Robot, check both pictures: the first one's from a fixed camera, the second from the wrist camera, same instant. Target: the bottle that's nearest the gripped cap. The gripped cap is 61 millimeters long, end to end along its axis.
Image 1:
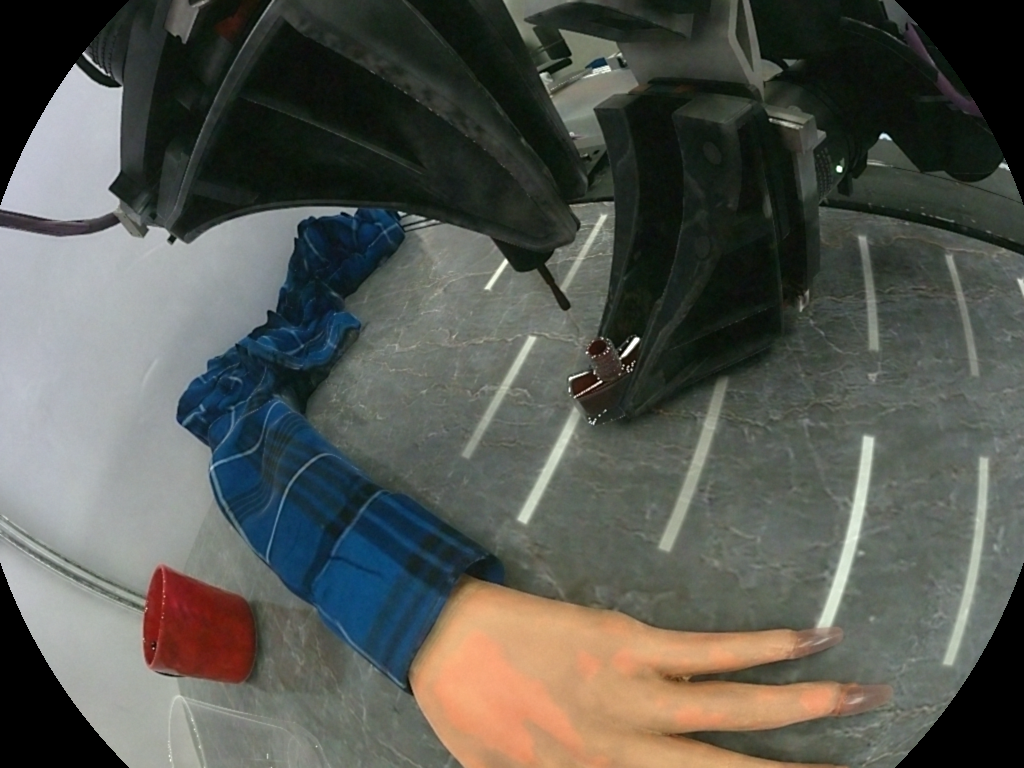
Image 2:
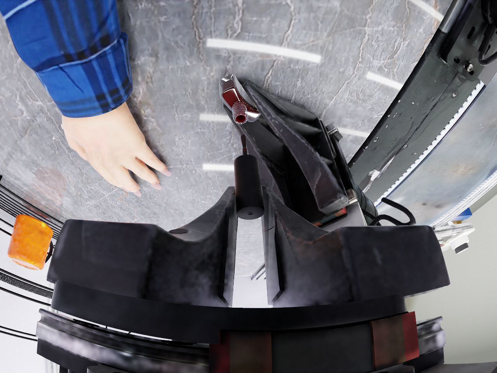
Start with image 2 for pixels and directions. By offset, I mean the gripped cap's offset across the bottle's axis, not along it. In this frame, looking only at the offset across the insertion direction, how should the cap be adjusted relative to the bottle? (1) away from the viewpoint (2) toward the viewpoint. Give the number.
1

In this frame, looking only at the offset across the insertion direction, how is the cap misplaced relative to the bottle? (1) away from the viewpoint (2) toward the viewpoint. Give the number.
2

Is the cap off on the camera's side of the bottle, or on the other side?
the camera's side
